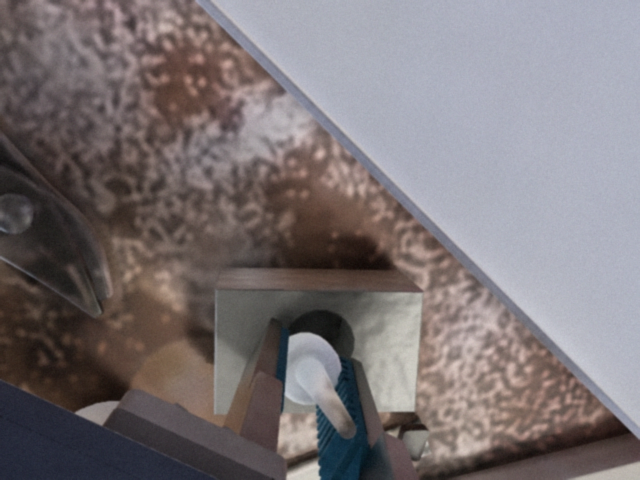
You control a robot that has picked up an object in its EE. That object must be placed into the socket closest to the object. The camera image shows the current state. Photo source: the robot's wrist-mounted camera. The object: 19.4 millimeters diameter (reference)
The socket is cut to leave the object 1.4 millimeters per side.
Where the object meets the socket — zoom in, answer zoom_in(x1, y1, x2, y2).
zoom_in(140, 170, 450, 480)
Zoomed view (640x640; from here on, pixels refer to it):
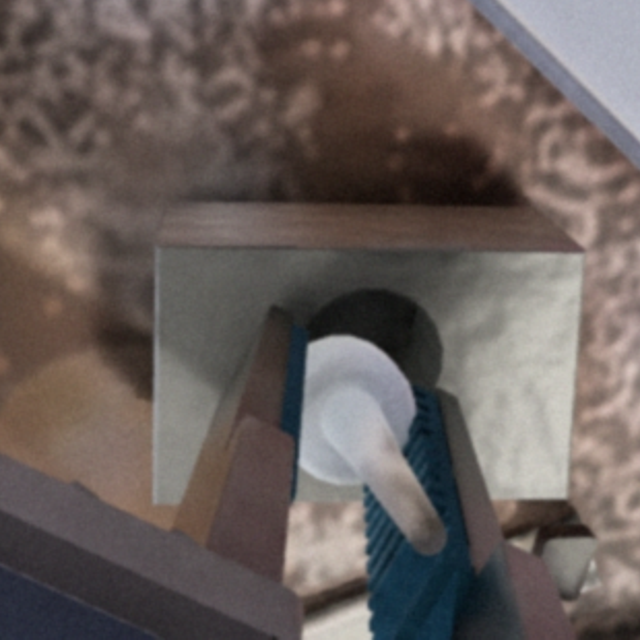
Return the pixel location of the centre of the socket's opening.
(370,359)
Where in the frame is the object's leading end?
(338,399)
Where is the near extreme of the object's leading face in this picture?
(321,336)
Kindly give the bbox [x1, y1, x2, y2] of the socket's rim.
[297, 288, 443, 428]
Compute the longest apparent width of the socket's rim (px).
147 px
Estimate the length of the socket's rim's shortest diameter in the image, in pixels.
138 px
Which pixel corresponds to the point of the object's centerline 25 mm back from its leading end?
(360,432)
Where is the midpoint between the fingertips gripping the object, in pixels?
(339,400)
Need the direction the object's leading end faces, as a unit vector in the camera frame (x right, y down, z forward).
[-0.14, 0.06, 0.99]
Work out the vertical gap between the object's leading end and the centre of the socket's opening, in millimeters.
2.3 mm
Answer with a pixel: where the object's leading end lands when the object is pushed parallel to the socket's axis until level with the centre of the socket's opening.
(336,393)
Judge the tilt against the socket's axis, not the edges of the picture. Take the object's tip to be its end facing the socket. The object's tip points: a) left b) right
a
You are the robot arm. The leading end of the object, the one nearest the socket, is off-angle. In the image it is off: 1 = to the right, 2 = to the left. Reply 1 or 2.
2
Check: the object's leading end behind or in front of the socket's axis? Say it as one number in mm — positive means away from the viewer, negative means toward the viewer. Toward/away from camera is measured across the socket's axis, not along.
+3.9
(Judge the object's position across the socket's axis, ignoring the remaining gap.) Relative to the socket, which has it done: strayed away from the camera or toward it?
away
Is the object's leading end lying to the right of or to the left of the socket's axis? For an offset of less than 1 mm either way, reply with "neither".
left
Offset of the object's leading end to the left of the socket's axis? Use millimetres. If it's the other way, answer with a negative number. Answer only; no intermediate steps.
+6.2
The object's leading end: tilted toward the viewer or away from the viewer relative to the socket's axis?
away
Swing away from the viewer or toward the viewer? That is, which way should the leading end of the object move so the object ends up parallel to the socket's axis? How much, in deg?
toward, 12°
